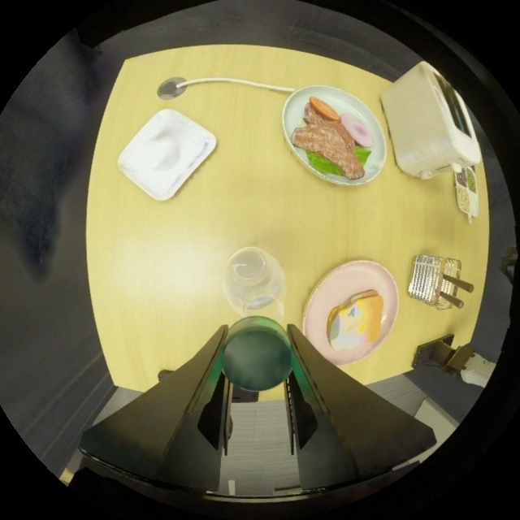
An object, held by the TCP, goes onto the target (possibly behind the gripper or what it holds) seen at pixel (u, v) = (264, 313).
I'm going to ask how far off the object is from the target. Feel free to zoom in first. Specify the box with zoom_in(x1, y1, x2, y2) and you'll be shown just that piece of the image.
zoom_in(180, 270, 310, 400)
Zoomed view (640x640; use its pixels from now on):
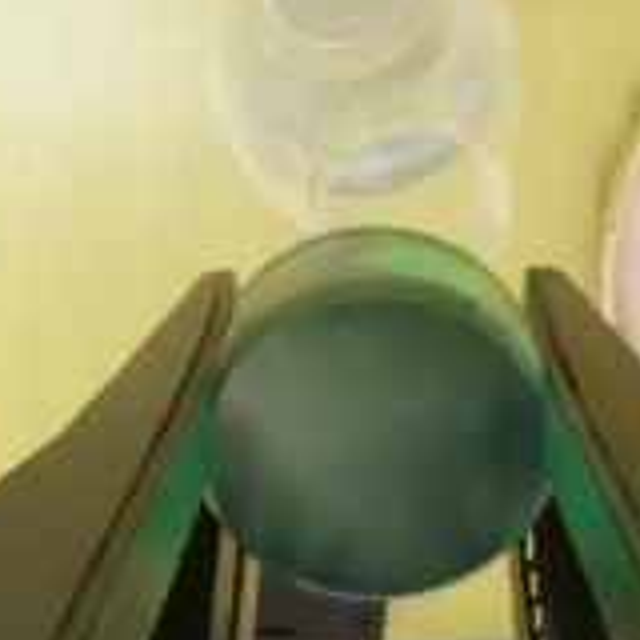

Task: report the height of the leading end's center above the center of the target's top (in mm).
26.5

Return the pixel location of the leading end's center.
(375, 382)

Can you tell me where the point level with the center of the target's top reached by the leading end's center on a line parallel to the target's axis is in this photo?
(355, 271)

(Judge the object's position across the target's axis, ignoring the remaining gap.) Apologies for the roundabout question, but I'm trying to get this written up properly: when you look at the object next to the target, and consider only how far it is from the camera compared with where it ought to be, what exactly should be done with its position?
Move it closer to the camera

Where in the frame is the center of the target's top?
(414, 215)

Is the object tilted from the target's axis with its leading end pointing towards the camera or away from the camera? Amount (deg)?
12° away

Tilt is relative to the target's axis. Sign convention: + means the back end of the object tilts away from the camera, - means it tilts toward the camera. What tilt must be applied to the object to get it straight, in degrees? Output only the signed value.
+12

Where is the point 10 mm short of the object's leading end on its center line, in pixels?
(376, 419)

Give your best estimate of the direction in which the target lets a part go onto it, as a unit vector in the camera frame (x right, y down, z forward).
[-0.10, -0.12, 0.99]

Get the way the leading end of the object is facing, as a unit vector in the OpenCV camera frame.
[-0.03, 0.08, 1.00]
